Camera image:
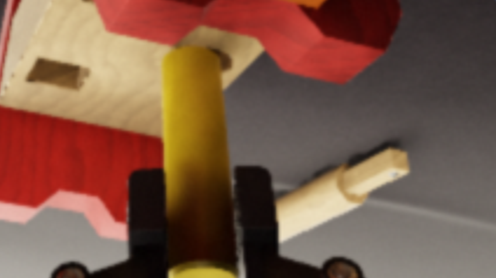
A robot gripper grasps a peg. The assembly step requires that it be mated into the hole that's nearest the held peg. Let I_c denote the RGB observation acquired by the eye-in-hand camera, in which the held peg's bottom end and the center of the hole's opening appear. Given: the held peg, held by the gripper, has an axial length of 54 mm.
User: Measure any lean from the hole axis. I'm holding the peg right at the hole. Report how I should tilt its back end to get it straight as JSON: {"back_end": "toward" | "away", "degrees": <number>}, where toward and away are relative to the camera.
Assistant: {"back_end": "away", "degrees": 7}
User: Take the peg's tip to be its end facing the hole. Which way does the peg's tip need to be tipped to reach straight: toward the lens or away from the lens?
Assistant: Toward the lens, by 7°.
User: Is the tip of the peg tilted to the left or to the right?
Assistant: The tip is tilted to the left.
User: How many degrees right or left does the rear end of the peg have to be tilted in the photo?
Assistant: 4° left.
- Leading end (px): (190, 60)
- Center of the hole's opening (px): (202, 62)
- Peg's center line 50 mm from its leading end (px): (202, 260)
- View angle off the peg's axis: 57 degrees
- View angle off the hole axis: 64 degrees
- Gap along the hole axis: 2 mm
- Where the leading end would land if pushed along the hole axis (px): (190, 55)
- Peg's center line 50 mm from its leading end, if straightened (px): (187, 269)
